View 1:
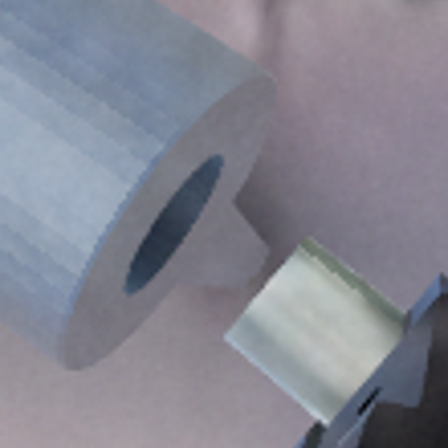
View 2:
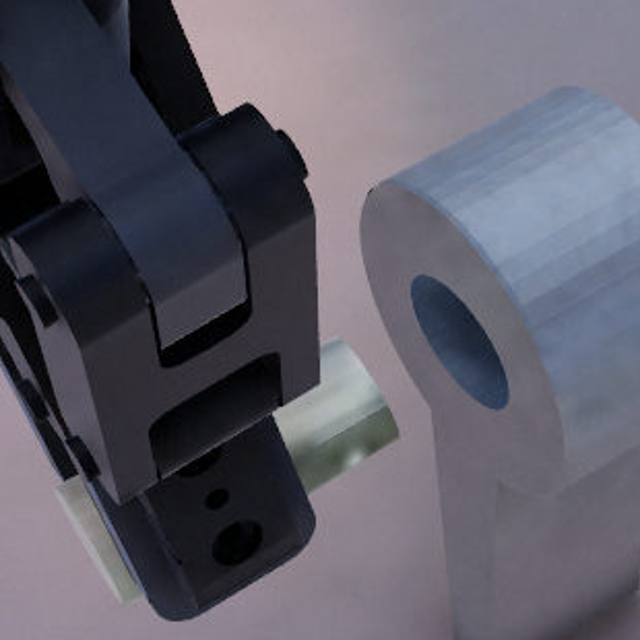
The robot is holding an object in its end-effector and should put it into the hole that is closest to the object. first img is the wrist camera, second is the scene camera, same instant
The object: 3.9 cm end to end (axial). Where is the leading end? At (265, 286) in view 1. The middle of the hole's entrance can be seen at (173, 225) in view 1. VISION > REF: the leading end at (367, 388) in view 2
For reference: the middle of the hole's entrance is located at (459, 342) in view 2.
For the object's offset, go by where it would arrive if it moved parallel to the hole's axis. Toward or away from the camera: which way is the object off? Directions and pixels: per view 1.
Toward the camera
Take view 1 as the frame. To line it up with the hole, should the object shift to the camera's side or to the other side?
the other side
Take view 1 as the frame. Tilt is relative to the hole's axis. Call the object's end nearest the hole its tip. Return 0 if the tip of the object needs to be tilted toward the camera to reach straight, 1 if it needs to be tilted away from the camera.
1
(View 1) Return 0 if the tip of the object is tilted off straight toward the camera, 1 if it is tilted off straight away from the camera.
0
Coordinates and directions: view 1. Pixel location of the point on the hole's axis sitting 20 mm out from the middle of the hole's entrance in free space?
(305, 316)
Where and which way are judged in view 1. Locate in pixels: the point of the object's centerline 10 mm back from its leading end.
(329, 339)
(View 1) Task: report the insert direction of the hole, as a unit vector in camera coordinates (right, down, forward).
[-0.82, -0.57, 0.04]
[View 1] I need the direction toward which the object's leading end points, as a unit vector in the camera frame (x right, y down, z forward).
[-0.76, -0.64, -0.10]
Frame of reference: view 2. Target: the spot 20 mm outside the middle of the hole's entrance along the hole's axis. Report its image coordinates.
(327, 417)
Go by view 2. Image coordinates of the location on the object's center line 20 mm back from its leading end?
(225, 468)
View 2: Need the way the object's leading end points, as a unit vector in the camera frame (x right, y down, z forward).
[0.85, -0.49, 0.21]
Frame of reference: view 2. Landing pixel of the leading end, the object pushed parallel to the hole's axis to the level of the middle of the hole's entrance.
(460, 335)
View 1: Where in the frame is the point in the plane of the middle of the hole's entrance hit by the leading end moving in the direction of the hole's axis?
(172, 221)
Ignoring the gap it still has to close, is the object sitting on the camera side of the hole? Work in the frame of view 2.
Yes
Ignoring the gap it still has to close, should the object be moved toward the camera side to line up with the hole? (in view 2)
No
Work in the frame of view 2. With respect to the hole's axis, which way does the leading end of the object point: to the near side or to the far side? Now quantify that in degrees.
10° to the near side
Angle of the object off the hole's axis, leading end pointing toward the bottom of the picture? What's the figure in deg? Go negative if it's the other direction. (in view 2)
0
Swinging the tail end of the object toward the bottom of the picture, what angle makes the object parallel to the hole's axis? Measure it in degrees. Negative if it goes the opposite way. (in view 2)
0
